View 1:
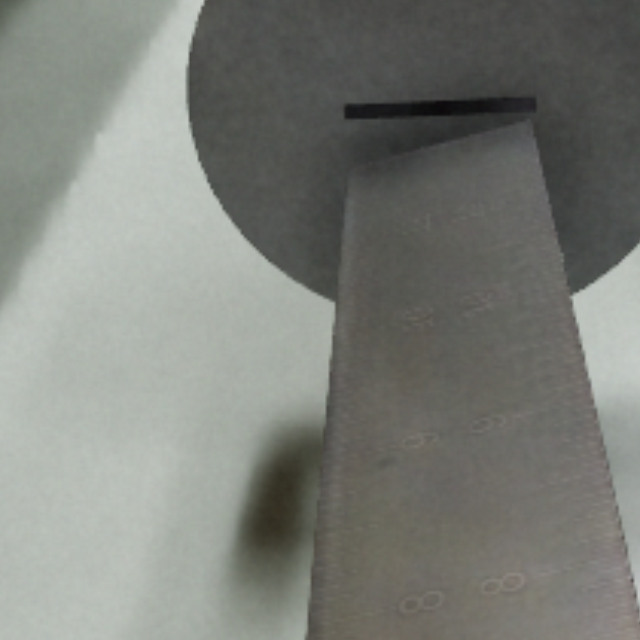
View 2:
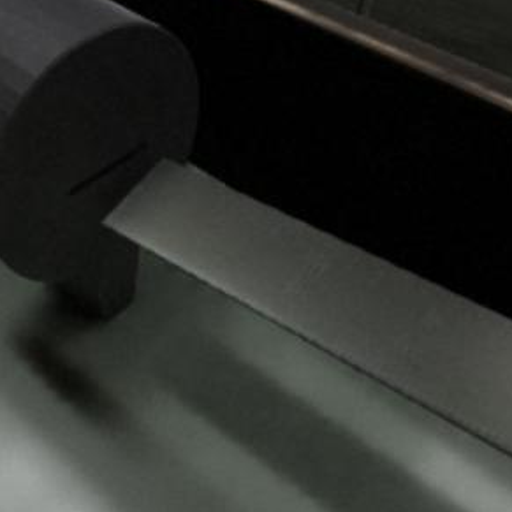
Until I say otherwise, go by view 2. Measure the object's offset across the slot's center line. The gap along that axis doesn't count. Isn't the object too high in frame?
No
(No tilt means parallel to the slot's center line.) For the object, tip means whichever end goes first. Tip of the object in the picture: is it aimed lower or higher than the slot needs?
lower
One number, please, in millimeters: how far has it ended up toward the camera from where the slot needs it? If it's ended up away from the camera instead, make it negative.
-2 mm
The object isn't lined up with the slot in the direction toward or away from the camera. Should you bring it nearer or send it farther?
Nearer
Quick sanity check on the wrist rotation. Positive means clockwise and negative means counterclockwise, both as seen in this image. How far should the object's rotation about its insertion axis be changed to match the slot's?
11.3°
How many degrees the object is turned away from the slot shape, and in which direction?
11.3° counterclockwise
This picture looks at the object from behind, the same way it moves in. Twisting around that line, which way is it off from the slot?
Counterclockwise.
